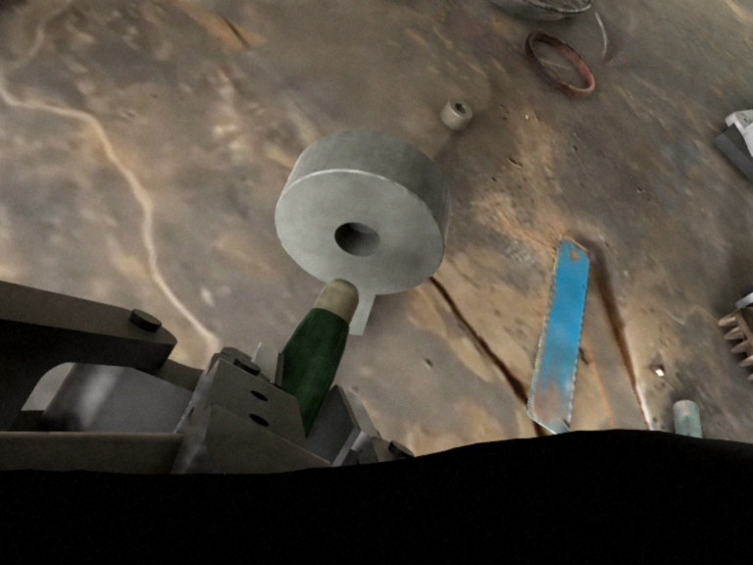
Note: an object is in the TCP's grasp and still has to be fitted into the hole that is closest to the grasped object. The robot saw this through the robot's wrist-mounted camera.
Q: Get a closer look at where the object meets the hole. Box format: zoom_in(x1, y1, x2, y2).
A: zoom_in(170, 110, 520, 460)
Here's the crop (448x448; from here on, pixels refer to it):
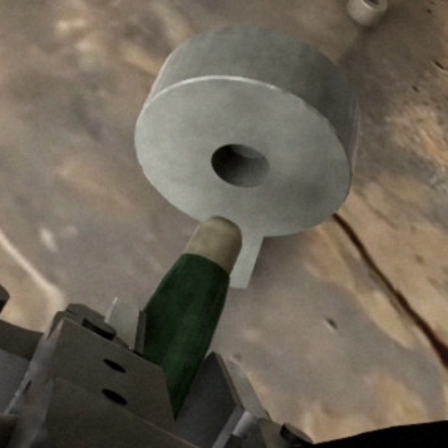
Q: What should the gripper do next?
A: Swing the object's back end 8° to the right and 10° toward the viewer, pivoting on its leading end. Move the object 9.1 mm away from the viewer. Then guide it straight in.
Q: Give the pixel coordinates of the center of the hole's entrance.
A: [240, 166]
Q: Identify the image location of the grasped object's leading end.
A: [226, 223]
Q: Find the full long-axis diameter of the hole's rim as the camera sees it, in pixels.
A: 61
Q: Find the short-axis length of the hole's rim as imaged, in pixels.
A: 41
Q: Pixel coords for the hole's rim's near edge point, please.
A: [247, 146]
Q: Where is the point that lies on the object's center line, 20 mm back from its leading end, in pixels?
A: [189, 299]
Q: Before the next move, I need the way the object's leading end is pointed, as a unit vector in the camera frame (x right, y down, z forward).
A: [0.37, -0.80, 0.48]
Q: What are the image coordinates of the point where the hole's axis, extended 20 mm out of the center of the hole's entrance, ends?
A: [222, 225]
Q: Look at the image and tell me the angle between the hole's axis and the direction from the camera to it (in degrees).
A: 47
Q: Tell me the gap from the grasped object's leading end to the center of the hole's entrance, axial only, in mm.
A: 26.4
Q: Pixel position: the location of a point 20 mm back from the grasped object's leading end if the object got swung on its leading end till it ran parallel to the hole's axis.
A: [204, 296]
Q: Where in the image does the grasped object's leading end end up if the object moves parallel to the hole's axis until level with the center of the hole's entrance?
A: [251, 143]
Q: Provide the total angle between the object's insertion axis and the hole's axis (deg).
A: 13
